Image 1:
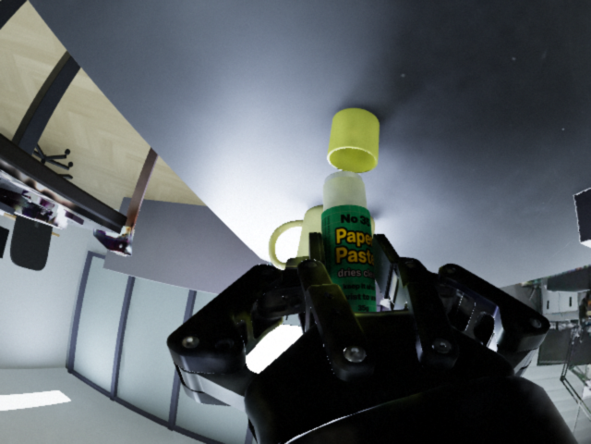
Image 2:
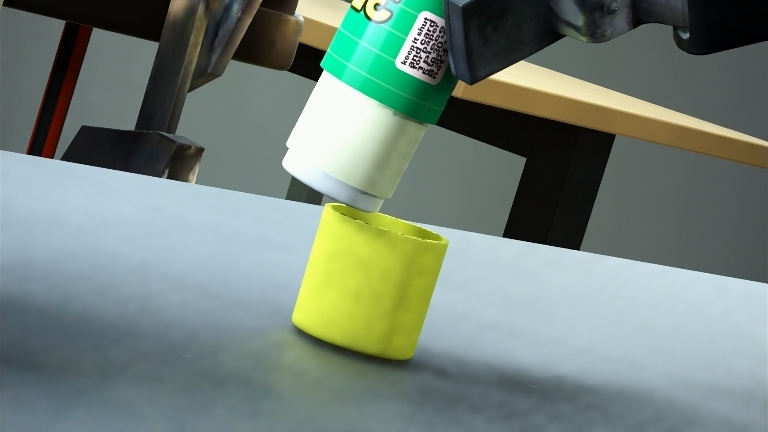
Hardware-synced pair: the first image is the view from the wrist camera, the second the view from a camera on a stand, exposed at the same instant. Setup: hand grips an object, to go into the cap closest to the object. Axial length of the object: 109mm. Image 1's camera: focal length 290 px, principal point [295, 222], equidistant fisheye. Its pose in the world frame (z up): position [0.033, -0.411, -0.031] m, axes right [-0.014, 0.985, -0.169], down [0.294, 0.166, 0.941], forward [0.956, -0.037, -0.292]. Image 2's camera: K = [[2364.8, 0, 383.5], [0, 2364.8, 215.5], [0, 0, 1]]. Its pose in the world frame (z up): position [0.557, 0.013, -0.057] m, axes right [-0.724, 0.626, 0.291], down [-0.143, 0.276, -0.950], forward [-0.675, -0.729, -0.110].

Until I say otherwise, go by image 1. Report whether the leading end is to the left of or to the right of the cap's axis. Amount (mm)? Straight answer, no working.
Left, 4.2 mm
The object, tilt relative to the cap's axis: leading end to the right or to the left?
Left
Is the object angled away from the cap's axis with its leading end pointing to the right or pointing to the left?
Left
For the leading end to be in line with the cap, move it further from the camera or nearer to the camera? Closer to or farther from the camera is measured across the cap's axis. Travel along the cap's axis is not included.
Nearer
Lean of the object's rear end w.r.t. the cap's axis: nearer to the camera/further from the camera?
Nearer
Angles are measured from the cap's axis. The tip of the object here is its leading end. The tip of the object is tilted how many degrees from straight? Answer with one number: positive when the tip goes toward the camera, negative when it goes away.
-5°
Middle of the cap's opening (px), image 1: [352, 160]
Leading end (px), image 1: [343, 180]
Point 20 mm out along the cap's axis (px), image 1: [349, 191]
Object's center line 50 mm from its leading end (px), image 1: [347, 256]
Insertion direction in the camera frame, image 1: [0.17, -0.94, 0.29]
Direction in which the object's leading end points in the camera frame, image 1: [0.02, -0.92, 0.40]
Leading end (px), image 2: [328, 189]
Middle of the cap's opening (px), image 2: [387, 222]
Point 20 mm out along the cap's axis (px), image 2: [412, 141]
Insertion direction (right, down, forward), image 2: [-0.29, 0.95, 0.11]
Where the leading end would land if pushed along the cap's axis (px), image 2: [322, 208]
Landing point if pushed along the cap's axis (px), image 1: [344, 174]
